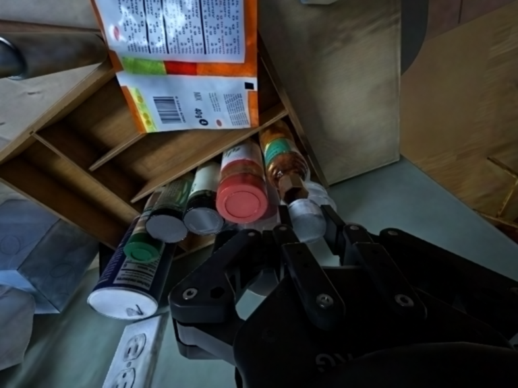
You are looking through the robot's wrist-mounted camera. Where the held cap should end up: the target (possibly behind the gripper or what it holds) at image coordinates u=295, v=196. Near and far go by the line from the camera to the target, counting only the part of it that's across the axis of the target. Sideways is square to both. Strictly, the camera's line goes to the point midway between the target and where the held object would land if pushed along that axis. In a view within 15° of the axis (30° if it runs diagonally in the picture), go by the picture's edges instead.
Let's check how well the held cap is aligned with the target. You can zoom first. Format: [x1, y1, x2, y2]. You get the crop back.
[250, 160, 350, 260]
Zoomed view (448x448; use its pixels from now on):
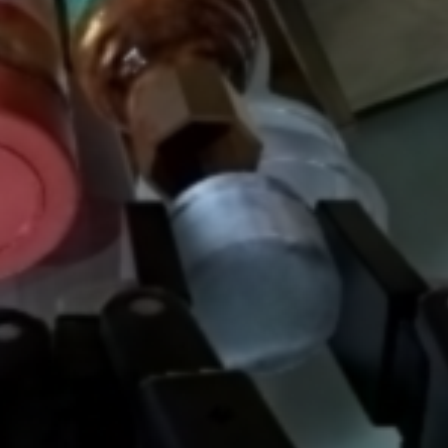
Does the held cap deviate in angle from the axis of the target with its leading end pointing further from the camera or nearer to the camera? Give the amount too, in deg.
12 degrees further
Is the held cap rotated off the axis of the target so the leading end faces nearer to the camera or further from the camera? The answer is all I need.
further
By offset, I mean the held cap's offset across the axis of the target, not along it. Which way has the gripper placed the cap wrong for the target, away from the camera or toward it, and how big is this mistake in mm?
Away from the camera, 2 mm.
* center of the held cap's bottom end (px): [235, 244]
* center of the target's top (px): [202, 162]
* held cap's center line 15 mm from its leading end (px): [251, 292]
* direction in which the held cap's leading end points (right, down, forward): [0.01, -0.43, 0.90]
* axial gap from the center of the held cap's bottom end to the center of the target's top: 22 mm
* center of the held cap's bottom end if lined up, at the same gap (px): [227, 239]
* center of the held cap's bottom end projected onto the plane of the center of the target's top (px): [209, 167]
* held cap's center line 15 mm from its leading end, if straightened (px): [256, 306]
